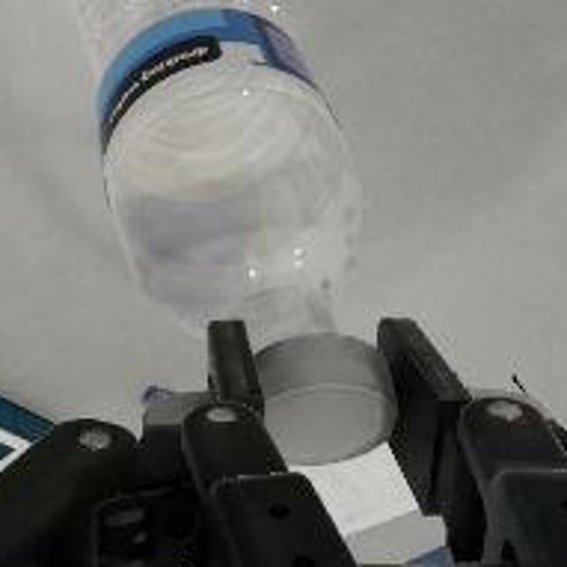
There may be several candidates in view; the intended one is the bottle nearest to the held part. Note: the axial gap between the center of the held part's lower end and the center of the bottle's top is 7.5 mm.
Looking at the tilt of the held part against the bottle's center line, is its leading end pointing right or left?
Right
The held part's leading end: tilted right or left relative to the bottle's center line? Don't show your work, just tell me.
Right
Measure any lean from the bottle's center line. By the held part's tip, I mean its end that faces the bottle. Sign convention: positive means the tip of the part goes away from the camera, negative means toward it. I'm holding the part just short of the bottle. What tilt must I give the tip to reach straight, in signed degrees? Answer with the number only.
4.1
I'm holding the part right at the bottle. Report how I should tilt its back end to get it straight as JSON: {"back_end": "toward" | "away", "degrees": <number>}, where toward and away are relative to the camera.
{"back_end": "toward", "degrees": 4.1}
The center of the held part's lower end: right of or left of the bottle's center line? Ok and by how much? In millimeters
4 mm right
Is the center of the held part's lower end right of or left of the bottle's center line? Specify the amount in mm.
4 mm right
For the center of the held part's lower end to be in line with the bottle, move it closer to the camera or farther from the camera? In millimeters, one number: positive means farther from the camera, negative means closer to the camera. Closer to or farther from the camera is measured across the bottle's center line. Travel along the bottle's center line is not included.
2
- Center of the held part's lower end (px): (311, 376)
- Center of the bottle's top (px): (285, 360)
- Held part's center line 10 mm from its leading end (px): (318, 420)
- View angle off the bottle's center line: 50.1°
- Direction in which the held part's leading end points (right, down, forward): [-0.02, -0.76, 0.65]
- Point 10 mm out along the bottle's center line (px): (297, 398)
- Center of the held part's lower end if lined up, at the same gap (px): (294, 388)
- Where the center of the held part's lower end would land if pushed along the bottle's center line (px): (302, 348)
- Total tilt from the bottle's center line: 9.2°
